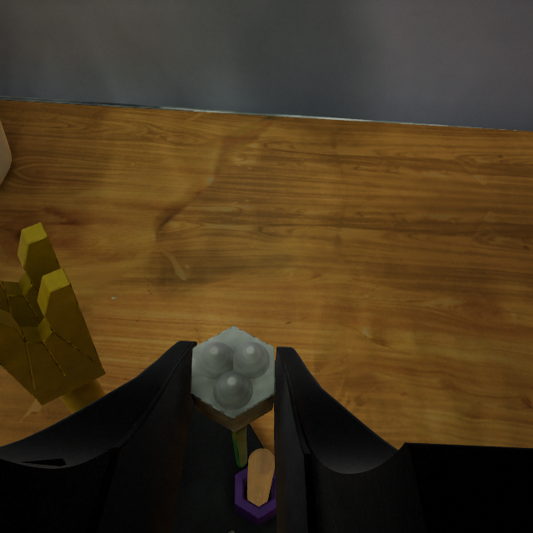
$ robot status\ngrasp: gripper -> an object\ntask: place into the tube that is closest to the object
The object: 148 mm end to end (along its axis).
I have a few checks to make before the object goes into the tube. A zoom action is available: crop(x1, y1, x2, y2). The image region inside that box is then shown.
crop(180, 413, 300, 533)
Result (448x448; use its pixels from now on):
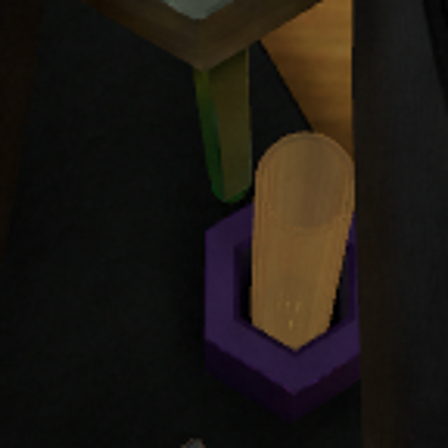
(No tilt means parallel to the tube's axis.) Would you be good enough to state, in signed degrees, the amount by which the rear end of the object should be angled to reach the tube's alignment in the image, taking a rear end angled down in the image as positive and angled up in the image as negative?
-6°
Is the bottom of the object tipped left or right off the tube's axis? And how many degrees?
Right, 1°
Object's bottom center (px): (230,185)
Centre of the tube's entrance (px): (306,183)
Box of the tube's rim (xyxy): [263, 139, 349, 228]
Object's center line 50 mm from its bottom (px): (223,110)
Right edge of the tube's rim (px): (349,183)
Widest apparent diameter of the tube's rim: 89 px
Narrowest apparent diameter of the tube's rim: 85 px
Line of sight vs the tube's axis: 15°
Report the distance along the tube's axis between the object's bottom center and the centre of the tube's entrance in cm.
Hard to tell when looking along the axis: roughly 0 to 1.7 cm. A look from the side would help.
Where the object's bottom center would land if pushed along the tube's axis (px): (230,188)
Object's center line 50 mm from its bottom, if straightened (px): (231,54)
